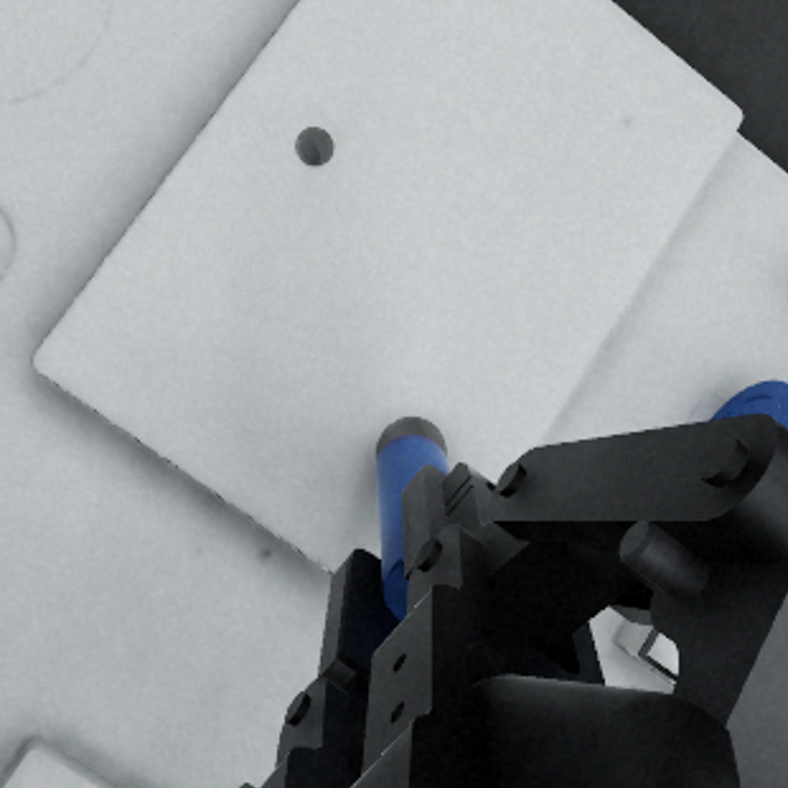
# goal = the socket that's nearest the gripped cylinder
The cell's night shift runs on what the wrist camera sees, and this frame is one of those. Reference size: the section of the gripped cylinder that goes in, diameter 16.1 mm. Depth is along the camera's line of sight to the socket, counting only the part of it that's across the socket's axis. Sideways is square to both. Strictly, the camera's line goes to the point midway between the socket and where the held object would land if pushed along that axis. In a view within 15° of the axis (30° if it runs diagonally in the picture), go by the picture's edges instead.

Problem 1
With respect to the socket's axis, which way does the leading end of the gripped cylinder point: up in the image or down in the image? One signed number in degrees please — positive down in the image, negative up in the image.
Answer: -21

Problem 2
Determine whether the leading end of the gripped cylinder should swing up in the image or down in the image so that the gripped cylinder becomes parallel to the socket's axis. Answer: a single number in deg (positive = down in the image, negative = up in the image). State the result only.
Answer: +21

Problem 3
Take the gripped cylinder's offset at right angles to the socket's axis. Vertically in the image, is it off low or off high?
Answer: Low

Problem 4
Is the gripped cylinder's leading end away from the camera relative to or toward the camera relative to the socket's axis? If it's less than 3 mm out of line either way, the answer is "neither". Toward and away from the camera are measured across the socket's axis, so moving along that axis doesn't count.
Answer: neither

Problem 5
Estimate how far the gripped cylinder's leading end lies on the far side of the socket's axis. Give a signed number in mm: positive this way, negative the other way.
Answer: -0.8

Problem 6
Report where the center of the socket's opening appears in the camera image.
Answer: (411, 453)

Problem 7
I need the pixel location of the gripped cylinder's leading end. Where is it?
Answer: (411, 467)

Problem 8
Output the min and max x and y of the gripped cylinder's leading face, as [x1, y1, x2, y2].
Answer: [375, 433, 447, 500]

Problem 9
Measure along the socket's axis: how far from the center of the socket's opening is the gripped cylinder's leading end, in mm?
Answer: 5.0 mm

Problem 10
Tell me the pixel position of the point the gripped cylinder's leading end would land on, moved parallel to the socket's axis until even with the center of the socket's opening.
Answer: (404, 464)
